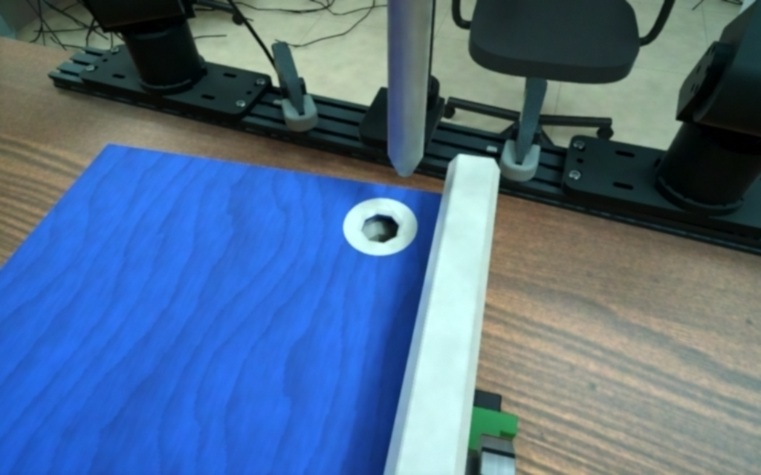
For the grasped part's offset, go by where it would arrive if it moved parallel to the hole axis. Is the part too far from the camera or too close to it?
Too far from the camera, by 3.4 mm.
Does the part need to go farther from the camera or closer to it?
Closer to the camera, by 3.4 mm.
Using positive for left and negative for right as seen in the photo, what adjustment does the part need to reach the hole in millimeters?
+5.8 mm
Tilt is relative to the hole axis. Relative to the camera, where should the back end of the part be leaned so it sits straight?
Toward the camera
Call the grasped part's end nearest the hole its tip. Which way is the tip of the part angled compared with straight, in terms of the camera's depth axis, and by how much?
Toward the camera, 2°
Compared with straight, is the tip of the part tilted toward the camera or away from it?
The tip is tilted 2° toward the camera.
